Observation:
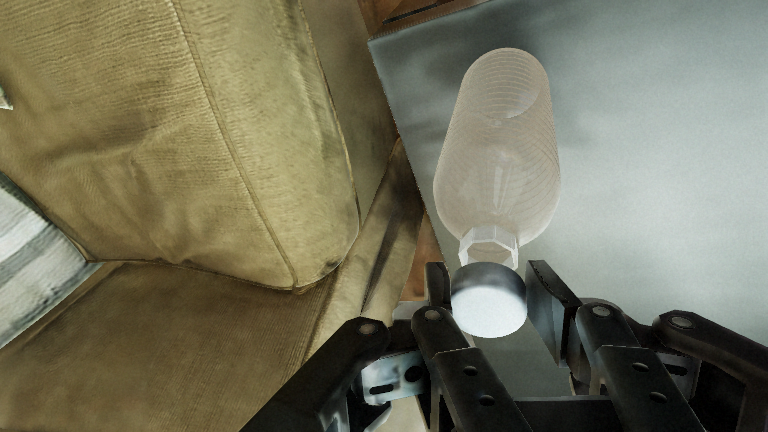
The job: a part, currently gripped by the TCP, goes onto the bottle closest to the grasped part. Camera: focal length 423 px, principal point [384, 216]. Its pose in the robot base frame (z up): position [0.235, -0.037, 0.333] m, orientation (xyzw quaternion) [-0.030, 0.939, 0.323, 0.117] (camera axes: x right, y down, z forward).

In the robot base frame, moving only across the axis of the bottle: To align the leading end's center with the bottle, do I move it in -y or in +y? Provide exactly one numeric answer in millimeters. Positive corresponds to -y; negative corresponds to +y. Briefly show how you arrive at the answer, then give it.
Move right ≈ -0.2 mm, along [-1.00, -0.07, 0.00]
Move away from the camera ≈ -2.8 mm, along [-0.07, 1.00, 0.00]
y: -0.2 × -0.07 + -2.8 × 1.0 = -2.8 mm
Answer: 2.8

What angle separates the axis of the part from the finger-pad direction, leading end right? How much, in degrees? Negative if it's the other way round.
12

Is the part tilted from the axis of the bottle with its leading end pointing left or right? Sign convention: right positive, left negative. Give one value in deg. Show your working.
Leading end at [486, 288]
10 mm back along its center line: [485, 307]
If it were straight, that would be at [484, 308]
The difference has a component of 0.4 px right
At about 2.72 px/mm, that's 0.4 / 2.72 = 0.1 mm
Its back end leans asin(0.1 / 10) = 1° that way, so its leading end points left
Answer: -1

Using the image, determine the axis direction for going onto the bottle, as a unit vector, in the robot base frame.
[0.00, 0.00, -1.00]

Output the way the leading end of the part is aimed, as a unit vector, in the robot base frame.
[0.02, 0.02, -1.00]

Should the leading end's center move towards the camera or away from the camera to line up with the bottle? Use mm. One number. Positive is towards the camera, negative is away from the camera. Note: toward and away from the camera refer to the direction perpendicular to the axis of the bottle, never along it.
2.8

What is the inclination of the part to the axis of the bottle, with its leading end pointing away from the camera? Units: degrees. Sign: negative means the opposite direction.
1

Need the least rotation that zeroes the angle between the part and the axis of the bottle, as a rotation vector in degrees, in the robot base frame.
[-1, 1, 0]

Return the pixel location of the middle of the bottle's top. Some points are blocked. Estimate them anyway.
[487, 260]

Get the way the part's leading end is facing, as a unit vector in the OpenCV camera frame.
[0.22, -0.59, 0.78]

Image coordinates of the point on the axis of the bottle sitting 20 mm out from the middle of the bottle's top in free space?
[485, 296]

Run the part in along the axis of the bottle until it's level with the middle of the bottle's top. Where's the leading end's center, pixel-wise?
[488, 265]
